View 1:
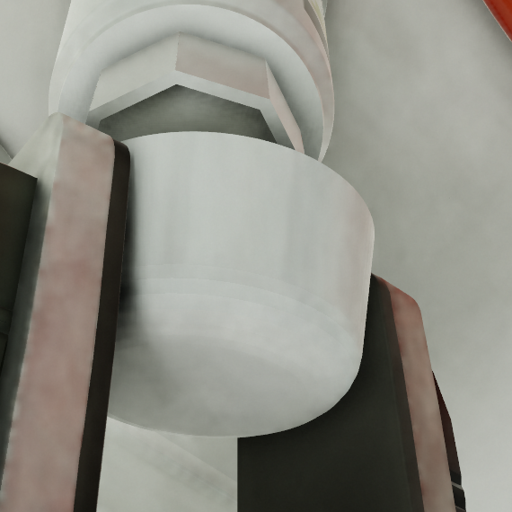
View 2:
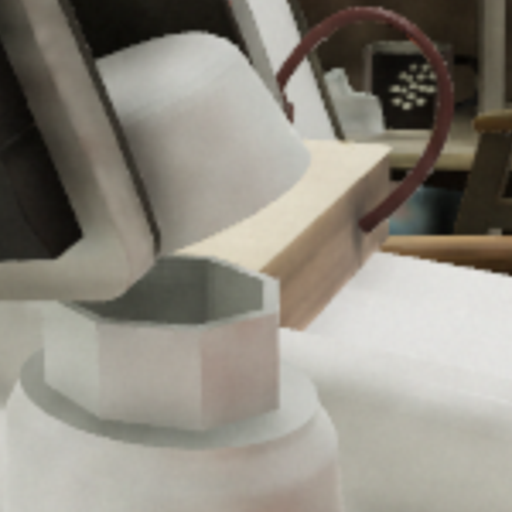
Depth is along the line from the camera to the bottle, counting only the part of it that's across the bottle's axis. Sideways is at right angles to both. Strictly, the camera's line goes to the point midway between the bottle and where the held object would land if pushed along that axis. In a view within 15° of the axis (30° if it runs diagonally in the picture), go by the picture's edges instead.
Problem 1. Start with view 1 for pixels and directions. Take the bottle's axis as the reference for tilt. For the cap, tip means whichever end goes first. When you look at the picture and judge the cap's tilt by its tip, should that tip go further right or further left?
The tip should go further left.

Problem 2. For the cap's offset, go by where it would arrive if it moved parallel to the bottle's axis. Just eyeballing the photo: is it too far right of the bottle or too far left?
It's too far right.

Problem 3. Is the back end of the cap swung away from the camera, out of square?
Yes

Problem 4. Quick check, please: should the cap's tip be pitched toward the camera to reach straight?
No
